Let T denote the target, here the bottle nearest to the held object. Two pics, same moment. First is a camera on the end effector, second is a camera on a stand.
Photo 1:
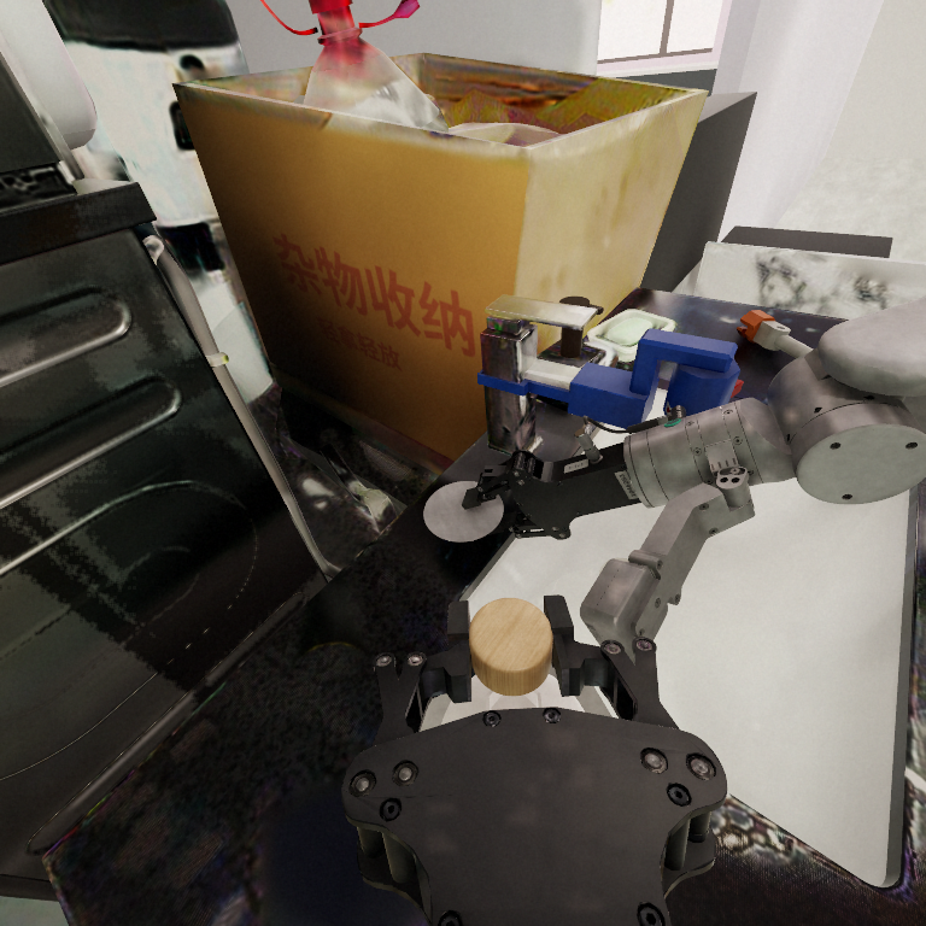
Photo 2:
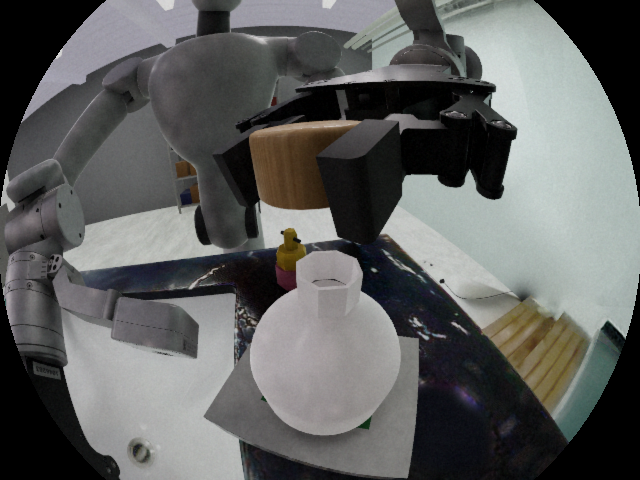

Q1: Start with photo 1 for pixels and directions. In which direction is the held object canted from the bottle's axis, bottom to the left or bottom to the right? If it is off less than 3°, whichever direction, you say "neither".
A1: neither
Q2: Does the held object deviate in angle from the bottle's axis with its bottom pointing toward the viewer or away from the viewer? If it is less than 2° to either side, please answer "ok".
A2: toward
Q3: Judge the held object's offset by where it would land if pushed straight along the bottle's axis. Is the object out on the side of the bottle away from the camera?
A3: Yes
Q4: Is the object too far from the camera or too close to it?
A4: Too far from the camera, by 7 mm.
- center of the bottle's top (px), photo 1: (513, 706)
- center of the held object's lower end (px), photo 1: (511, 656)
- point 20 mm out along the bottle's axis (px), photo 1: (512, 687)
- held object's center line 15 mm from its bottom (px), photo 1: (510, 633)
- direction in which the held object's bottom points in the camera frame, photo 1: [0.08, 0.80, 0.59]
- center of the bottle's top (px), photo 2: (328, 267)
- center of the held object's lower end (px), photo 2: (314, 186)
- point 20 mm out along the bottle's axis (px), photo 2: (329, 214)
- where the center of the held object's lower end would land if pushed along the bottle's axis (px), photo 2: (315, 277)
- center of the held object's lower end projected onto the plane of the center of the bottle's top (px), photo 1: (512, 688)
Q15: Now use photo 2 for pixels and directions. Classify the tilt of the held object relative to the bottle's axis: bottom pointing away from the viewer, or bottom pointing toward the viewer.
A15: away
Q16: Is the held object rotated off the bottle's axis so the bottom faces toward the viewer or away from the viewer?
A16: away
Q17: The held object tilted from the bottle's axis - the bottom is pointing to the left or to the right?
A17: right
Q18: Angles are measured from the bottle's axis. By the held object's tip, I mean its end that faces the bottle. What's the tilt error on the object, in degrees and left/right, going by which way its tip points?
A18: 4° right
